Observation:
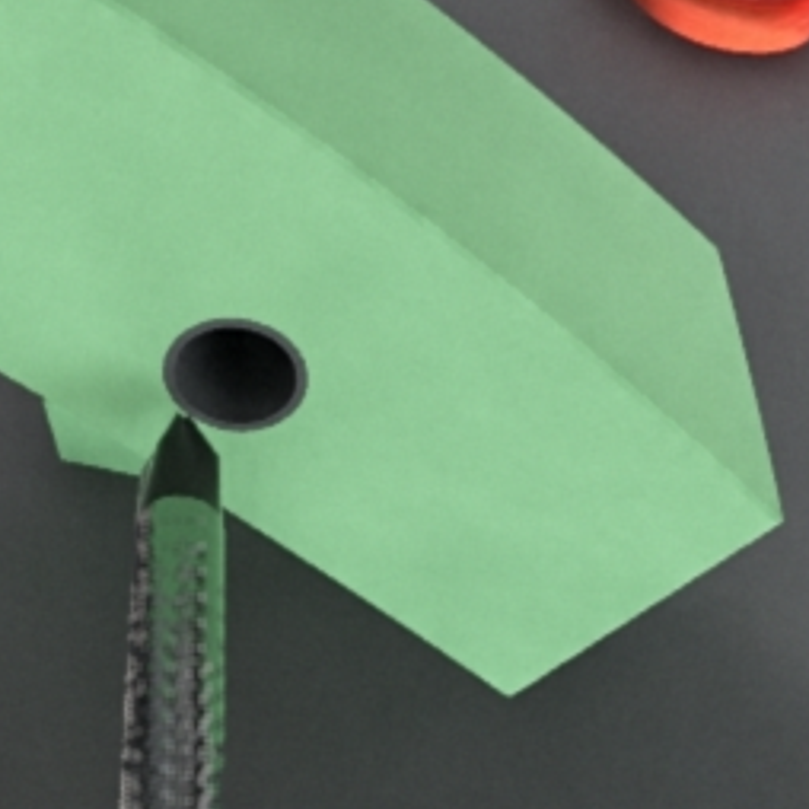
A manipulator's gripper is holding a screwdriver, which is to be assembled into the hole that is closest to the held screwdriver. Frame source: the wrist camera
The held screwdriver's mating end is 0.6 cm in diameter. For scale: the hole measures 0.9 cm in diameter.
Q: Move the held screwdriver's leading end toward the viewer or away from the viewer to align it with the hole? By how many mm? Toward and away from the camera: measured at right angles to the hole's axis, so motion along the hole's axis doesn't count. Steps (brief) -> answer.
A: Leading end at [181, 419], hole at [235, 376]
Gap along the axis ≈ 2.7 mm
Pushed straight in, it lands at [185, 397]
Its miss has a component of 28.9 px away from the viewer
Scale that way ≈ 10.53 px/mm
Offset = 28.9 / 10.53 = 2.7 mm
Final answer: toward, 2.7 mm
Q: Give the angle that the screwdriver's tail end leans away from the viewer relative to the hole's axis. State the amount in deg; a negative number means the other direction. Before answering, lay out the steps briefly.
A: If it were straight, the screwdriver would be seen about 39° from end-on
It's seen about 39° from end-on
Its tail end leans 39 - 39 = 0°
Final answer: 0
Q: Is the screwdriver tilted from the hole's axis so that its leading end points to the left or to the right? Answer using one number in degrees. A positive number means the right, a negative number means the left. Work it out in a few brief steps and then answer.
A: Leading end at [181, 419]
30 mm back along its center line: [173, 730]
If it were straight, that would be at [126, 729]
The difference has a component of 46.2 px to the right
At about 16.6 px/mm, that's 46.2 / 16.6 = 2.8 mm
Its tail end leans asin(2.8 / 30) = 5° that way, so its leading end points to the left
Final answer: -5
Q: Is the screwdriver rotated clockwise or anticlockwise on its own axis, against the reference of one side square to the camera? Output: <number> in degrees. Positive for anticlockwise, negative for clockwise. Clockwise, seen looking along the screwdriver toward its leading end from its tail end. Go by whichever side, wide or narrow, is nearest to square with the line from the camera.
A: -23
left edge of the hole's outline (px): [173, 366]
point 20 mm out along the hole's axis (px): [208, 561]
